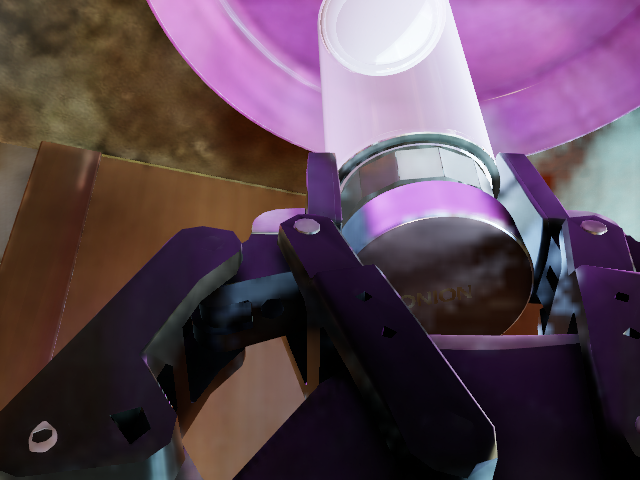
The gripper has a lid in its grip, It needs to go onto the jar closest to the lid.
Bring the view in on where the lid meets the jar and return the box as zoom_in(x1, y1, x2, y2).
zoom_in(300, 60, 580, 340)
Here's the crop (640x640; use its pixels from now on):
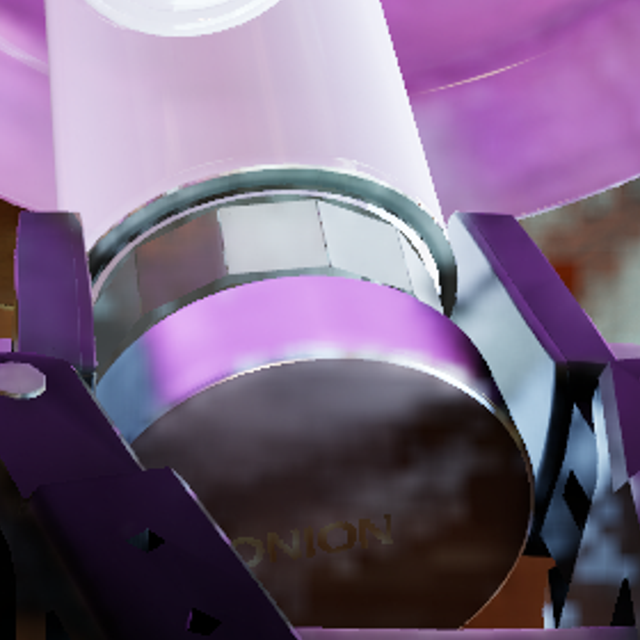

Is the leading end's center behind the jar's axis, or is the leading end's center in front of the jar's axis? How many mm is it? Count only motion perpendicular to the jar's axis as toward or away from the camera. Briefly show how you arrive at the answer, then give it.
Leading end at (285, 455), jar at (273, 388)
Gap along the axis ≈ 9.1 mm
Pushed straight on, it lands at (273, 386)
Its miss has a component of 1.7 px toward the viewer
Scale that way ≈ 5.81 px/mm
Offset = 1.7 / 5.81 = 0.3 mm
Answer: 0.3 mm in front

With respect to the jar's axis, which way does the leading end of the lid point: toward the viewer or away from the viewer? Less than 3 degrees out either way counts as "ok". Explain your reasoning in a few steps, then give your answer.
Leading end at (285, 455)
10 mm back along its center line: (302, 521)
If it were straight, that would be at (299, 538)
The difference has a component of 13.7 px toward the viewer
At about 5.54 px/mm, that's 13.7 / 5.54 = 2.5 mm
Its back end leans asin(2.5 / 10) = 14° that way, so its leading end points away from the viewer
Answer: away

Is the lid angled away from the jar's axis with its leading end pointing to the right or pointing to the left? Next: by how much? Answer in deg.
3 degrees left

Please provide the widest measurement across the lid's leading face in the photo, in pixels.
433

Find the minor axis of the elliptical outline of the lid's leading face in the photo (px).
325

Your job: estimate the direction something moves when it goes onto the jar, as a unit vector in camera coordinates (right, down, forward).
[-0.04, -0.79, 0.61]

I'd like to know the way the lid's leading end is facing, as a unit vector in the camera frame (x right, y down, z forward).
[-0.03, -0.61, 0.79]

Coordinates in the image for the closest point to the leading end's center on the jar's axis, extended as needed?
(284, 457)
